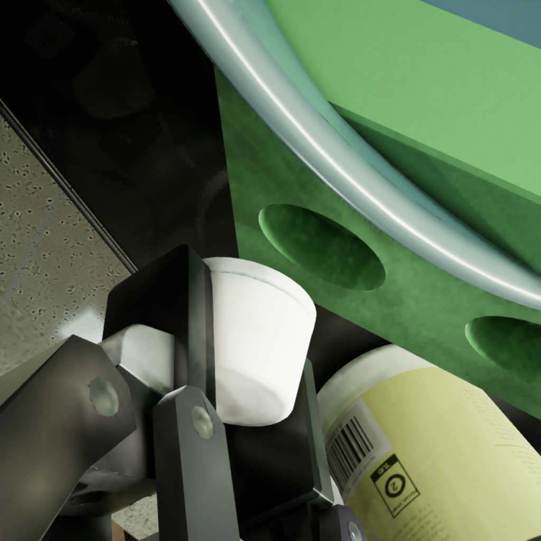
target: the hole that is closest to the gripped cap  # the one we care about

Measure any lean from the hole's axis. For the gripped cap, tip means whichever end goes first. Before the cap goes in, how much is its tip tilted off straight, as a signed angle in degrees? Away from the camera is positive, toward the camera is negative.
+13.8°
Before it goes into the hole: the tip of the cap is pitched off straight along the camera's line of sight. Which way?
Away from the lens
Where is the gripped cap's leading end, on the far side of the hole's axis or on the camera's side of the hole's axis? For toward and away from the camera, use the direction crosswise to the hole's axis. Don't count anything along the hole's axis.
Camera's side
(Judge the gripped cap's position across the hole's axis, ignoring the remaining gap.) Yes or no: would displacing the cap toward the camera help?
No
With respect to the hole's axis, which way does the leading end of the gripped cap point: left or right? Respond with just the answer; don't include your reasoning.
Left
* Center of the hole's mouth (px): (320, 249)
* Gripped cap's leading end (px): (246, 300)
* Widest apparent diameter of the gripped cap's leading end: 145 px
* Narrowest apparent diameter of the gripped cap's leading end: 73 px
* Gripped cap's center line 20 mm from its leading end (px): (217, 383)
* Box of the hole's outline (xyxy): [258, 203, 385, 290]
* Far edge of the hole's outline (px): (305, 270)
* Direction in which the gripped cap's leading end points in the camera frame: [0.26, -0.80, 0.54]
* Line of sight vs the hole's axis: 67.0°
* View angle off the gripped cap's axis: 60.7°
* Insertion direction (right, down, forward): [0.49, -0.81, 0.33]
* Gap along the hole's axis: 20.1 mm
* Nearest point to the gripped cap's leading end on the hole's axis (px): (277, 323)
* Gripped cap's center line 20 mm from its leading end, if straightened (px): (196, 380)
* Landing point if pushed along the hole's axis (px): (290, 226)
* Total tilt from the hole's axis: 17.9°
